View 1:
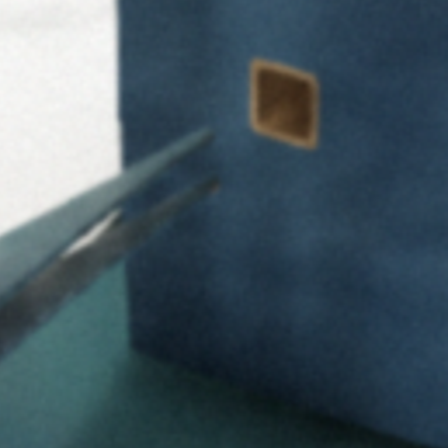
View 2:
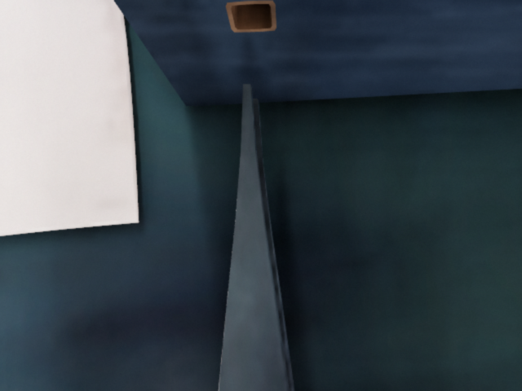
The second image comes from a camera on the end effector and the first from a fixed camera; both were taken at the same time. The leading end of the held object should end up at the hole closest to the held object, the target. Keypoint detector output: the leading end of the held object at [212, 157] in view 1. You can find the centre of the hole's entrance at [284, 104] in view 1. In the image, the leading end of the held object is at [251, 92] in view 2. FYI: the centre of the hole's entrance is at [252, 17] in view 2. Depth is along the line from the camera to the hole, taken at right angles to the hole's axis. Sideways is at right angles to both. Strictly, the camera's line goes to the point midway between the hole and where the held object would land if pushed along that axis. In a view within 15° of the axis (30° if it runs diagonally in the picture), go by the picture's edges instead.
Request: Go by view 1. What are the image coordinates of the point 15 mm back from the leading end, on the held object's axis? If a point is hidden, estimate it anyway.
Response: [105, 224]

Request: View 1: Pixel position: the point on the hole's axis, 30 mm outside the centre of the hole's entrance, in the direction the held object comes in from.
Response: [76, 269]

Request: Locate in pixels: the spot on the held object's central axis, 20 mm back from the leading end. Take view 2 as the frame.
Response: [253, 243]

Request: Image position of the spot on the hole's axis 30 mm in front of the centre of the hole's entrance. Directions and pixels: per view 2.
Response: [258, 238]

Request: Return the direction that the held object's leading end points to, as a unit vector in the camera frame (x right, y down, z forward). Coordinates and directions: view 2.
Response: [-0.02, -0.97, 0.24]

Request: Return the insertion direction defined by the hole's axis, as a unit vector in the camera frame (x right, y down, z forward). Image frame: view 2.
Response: [-0.03, -0.99, 0.15]

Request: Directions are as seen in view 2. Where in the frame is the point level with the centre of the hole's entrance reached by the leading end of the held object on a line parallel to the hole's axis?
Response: [249, 18]

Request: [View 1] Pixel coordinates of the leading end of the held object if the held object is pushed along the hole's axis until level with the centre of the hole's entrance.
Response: [279, 105]

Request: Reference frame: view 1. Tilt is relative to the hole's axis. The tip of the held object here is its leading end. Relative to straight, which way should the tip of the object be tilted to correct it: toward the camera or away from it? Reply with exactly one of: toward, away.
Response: toward

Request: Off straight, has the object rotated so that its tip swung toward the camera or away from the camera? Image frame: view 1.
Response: Away from the camera

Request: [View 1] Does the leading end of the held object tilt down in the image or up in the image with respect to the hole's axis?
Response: Down

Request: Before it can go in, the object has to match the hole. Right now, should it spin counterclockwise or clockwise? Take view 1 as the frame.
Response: clockwise

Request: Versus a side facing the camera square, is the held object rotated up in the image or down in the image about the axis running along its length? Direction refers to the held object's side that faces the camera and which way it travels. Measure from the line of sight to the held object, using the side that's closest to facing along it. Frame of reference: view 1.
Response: Down

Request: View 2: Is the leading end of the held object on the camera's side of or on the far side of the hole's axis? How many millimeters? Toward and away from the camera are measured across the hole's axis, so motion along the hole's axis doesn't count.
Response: 0.2 mm to the far side
